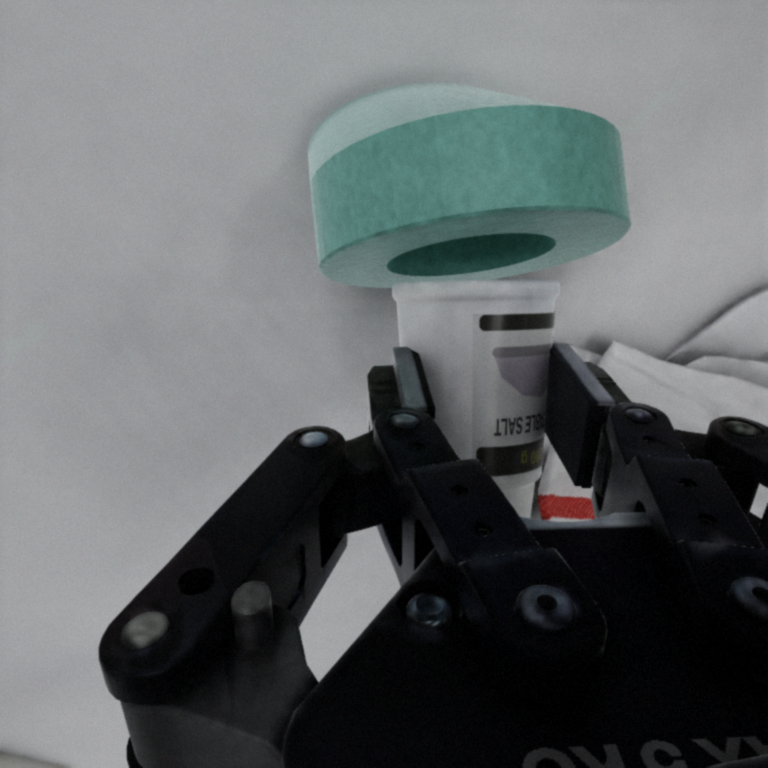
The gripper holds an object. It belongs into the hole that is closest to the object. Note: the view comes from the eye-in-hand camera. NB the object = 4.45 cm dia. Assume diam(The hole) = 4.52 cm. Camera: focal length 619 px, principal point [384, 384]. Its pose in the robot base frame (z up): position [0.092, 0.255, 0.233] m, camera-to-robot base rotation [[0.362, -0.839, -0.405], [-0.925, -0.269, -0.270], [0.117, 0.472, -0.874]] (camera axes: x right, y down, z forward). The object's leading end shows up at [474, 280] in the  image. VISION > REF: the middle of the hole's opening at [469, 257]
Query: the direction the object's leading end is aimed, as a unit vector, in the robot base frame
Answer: [0.89, 0.31, -0.34]
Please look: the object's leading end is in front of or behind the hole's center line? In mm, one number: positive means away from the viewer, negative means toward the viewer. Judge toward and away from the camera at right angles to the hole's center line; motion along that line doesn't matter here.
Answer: +0.2
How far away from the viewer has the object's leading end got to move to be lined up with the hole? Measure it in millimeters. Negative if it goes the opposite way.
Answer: -0.2
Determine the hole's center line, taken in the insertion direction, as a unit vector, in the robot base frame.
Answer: [0.79, 0.36, -0.50]
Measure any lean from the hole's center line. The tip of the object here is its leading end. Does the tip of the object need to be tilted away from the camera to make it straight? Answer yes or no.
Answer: yes
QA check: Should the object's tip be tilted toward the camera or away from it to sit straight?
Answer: The tip should be tilted 9° away from the camera.
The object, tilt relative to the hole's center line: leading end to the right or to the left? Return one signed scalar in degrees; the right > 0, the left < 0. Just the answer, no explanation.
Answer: +7
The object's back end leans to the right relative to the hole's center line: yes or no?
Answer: No
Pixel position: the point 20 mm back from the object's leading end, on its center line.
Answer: [473, 354]
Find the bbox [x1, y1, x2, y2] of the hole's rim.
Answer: [386, 233, 556, 276]
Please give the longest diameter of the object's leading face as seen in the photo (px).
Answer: 167
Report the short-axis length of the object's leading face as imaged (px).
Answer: 3
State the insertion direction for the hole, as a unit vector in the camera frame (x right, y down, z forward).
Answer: [-0.11, -0.99, 0.02]
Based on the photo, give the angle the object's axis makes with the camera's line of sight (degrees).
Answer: 89
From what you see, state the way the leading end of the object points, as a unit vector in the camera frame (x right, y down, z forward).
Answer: [-0.01, -0.99, -0.15]
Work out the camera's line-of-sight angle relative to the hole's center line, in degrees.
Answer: 78
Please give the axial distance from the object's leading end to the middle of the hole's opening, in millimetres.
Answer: 6.4
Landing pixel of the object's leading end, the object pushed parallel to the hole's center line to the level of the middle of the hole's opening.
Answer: [472, 257]
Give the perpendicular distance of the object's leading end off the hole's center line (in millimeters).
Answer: 0.6
